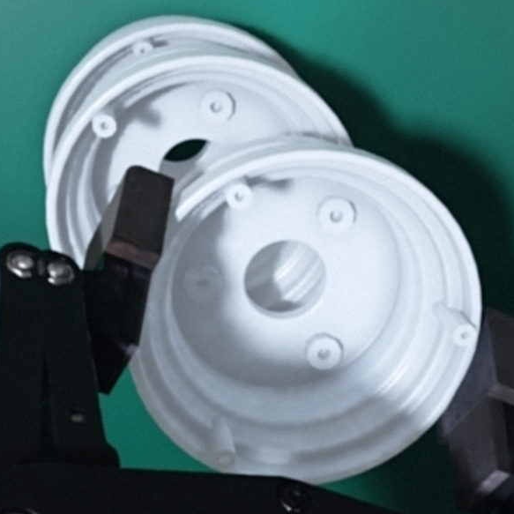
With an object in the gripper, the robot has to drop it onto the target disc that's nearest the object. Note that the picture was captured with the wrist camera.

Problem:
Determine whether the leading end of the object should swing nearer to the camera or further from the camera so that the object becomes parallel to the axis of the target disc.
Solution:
Nearer

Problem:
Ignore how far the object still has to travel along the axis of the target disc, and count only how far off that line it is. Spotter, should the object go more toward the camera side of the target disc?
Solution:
Yes

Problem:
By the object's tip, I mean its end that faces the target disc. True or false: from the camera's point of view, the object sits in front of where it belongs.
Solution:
False

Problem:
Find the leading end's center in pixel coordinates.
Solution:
(282, 274)

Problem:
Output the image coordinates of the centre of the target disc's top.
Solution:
(210, 216)

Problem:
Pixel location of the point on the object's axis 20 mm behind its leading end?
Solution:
(301, 312)

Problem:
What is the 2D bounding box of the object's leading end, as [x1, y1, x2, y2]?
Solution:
[140, 135, 418, 400]

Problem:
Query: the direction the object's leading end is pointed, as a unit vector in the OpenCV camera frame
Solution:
[-0.20, -0.37, 0.91]

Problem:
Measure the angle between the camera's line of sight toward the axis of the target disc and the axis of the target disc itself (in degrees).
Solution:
21.8

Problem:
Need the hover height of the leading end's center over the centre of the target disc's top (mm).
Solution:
7.3

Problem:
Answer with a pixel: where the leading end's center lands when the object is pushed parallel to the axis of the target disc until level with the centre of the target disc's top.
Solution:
(275, 259)
